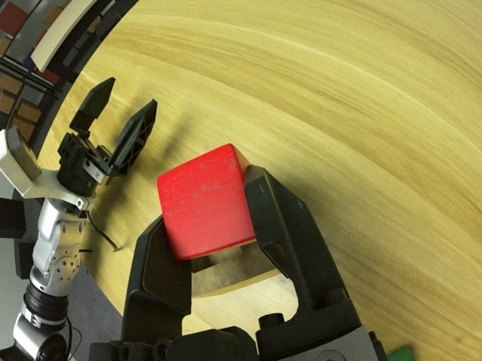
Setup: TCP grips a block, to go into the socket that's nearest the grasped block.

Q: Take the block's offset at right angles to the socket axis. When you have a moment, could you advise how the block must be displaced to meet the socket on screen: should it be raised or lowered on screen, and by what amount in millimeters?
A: Lowered, 18.9 mm

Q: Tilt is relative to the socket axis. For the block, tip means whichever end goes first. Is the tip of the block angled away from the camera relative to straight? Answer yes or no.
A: yes

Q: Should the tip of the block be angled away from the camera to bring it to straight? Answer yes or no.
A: no

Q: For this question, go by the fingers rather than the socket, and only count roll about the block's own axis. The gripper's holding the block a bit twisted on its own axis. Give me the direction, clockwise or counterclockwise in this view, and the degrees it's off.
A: Clockwise, 5°

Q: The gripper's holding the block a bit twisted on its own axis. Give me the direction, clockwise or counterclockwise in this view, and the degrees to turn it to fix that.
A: Counterclockwise, 5°

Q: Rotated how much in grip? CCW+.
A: -5°

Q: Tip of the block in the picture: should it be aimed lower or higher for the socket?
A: lower

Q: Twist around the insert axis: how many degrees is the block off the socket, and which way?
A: 6°, clockwise

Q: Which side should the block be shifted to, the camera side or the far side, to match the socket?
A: The far side, 22.2 mm.

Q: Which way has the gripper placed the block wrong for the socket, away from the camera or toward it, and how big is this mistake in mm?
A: Toward the camera, 22.2 mm.

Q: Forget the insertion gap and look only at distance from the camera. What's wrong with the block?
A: Too close to the camera.
